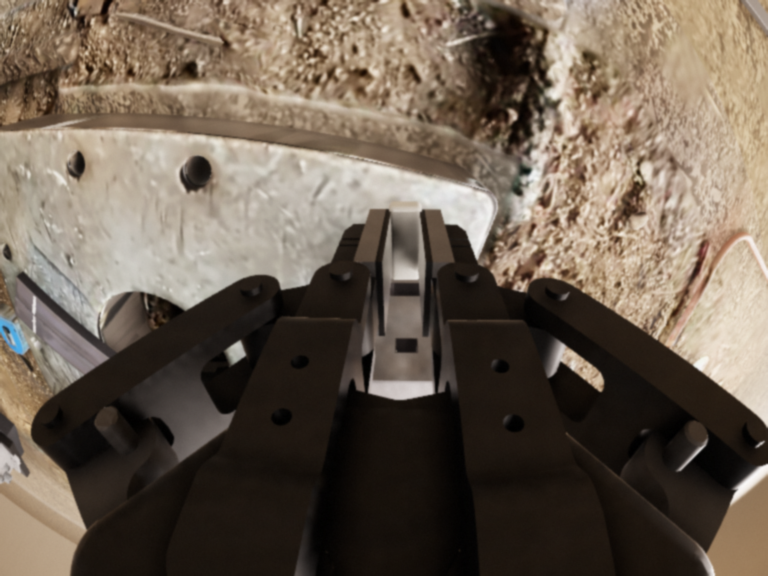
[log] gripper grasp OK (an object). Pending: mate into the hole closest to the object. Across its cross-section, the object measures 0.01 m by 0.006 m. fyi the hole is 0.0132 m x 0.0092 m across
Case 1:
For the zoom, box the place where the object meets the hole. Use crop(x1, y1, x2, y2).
crop(330, 200, 520, 390)
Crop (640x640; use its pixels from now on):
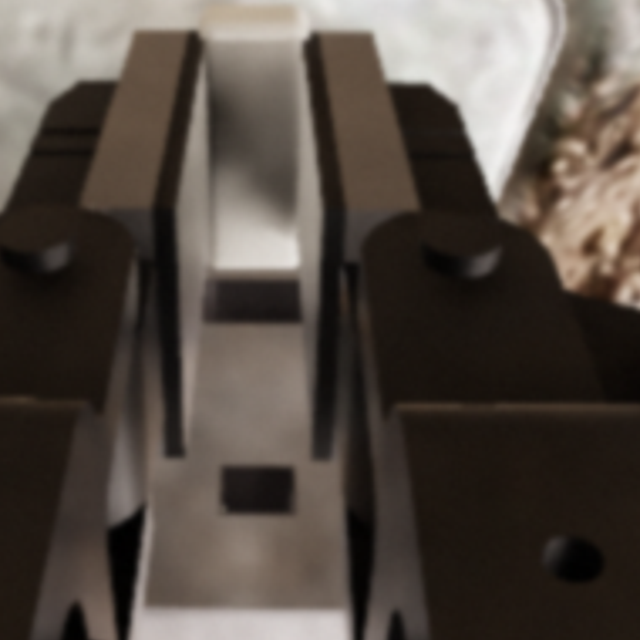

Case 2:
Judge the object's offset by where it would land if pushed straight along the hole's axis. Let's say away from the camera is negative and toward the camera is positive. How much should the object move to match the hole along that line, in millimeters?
-9 mm

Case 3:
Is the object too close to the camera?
Yes.

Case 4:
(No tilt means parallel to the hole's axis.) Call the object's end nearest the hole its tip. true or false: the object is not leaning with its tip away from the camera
false

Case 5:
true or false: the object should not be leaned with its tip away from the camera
true
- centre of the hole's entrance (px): [258, 300]
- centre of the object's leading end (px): [254, 256]
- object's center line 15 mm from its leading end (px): [254, 134]
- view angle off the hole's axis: 58 degrees
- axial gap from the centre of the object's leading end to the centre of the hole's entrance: 11 mm
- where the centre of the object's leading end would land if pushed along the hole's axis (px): [253, 343]
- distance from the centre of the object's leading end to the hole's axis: 9 mm
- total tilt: 8 degrees
